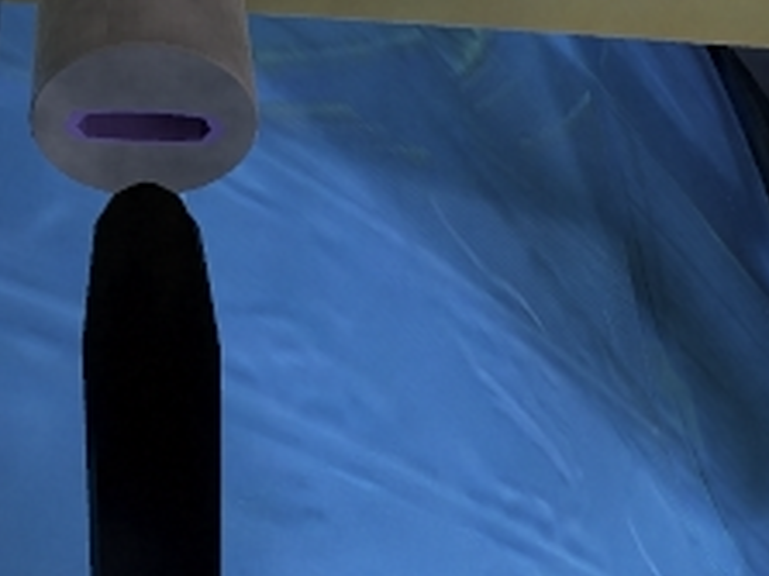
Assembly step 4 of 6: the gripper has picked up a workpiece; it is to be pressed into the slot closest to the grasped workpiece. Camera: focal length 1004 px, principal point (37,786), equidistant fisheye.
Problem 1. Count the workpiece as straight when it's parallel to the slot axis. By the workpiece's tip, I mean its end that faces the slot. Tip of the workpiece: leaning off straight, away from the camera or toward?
Toward

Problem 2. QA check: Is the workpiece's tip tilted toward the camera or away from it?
The tip is tilted 4° toward the camera.

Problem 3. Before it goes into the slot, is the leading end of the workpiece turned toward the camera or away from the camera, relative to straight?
toward

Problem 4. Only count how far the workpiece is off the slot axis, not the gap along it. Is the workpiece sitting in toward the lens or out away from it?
in
